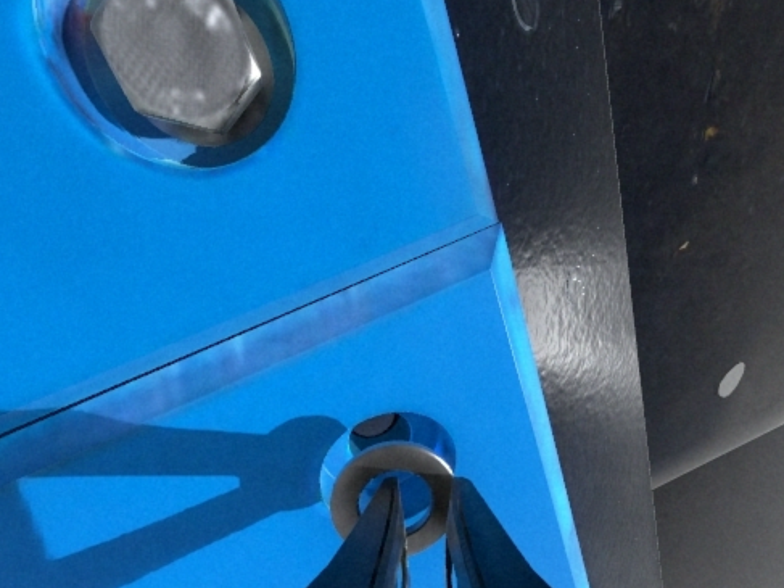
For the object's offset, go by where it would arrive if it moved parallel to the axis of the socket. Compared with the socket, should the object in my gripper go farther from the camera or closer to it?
It should go farther from the camera.

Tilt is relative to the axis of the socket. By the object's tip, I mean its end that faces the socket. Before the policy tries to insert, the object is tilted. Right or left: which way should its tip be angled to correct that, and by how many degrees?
Left, 6 degrees

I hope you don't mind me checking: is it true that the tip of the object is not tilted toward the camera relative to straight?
Yes

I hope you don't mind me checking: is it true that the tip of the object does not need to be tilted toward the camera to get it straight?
No

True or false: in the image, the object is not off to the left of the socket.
False
